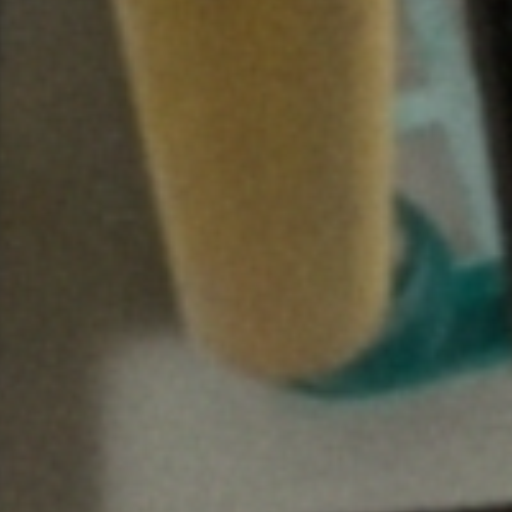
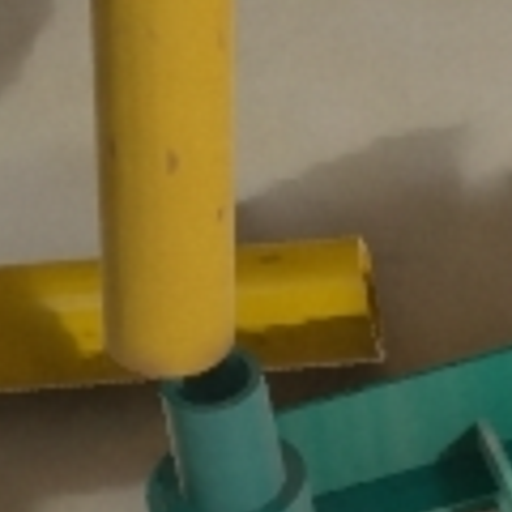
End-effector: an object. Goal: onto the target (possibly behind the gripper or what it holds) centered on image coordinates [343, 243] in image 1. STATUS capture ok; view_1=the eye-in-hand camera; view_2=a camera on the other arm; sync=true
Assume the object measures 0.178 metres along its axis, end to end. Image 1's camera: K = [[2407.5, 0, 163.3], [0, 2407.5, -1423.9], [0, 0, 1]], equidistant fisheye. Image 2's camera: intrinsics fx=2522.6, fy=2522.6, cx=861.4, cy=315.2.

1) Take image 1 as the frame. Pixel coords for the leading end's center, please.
(285, 290)

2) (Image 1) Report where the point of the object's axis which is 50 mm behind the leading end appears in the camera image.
(265, 99)

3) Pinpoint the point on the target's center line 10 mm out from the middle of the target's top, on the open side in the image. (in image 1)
(342, 224)

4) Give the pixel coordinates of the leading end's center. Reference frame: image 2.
(169, 335)

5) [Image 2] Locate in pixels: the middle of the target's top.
(211, 378)

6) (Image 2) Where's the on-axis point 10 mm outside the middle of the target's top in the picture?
(200, 329)

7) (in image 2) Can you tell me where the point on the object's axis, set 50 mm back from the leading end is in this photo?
(163, 66)

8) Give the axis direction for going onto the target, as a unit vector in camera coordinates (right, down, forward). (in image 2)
[-0.01, 0.76, 0.65]

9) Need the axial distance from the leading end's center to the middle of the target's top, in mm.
4.8 mm

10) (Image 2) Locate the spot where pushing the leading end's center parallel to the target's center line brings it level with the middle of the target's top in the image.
(174, 359)

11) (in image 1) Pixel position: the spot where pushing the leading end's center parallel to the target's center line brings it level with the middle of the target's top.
(286, 298)

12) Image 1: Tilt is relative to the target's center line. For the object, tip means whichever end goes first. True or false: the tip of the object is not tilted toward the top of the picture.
True

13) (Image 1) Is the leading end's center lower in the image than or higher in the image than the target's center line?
Lower

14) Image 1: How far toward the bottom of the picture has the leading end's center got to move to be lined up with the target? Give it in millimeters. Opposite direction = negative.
-5.5

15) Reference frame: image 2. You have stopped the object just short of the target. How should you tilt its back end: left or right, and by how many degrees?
Left, 8°

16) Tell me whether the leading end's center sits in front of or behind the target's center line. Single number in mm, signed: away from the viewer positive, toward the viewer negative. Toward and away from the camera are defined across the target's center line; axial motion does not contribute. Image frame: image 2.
6.3

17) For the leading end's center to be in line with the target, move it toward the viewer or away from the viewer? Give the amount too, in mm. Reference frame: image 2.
Toward, 6.3 mm
